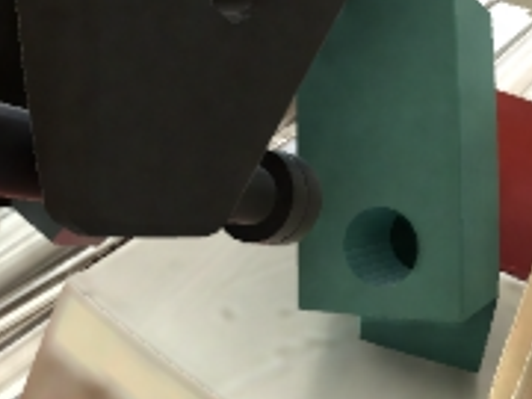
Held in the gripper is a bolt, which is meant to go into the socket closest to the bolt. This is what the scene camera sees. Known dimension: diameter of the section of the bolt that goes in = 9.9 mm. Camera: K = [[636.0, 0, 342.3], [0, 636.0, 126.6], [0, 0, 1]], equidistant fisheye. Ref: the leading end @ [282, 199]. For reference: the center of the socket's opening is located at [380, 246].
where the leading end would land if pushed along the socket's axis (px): [357, 197]
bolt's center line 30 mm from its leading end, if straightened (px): [54, 202]
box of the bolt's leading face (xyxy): [244, 153, 324, 246]
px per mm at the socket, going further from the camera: 7.0
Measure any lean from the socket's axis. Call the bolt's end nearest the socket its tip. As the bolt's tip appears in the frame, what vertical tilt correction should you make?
Tip tilted up
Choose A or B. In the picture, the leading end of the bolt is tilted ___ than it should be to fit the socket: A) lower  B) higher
A
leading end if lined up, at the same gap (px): [309, 261]
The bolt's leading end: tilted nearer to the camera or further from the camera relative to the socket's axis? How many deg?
further, 1 degree
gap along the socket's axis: 18.6 mm
